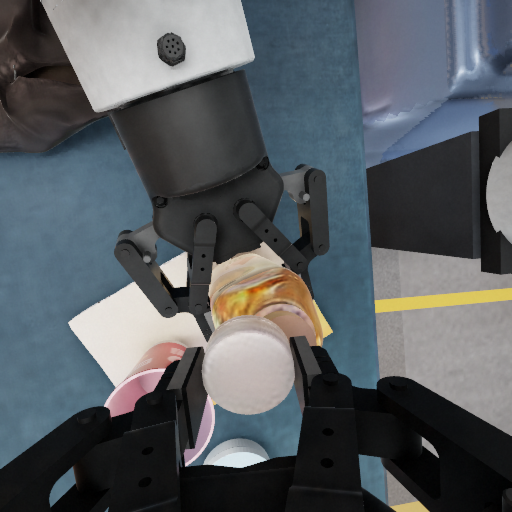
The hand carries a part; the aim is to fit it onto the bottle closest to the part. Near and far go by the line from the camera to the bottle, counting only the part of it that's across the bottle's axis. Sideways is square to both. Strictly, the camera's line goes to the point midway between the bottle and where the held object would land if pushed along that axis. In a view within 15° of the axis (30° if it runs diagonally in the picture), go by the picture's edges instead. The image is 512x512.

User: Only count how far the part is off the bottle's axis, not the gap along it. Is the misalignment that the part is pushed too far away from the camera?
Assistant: No
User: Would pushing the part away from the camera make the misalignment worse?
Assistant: No
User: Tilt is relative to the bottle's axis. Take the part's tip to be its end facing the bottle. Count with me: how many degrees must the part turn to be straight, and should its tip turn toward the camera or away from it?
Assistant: 4 degrees, away from the camera.
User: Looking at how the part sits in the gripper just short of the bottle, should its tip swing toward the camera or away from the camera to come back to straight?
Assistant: Its tip should swing 4° away from the camera.
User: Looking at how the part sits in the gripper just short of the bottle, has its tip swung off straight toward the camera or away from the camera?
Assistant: Its tip has swung 4° toward the camera.
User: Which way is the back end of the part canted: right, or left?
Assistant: It's canted left.
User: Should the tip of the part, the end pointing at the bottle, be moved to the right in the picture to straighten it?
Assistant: No
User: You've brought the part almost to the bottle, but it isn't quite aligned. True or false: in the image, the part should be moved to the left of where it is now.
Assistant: False
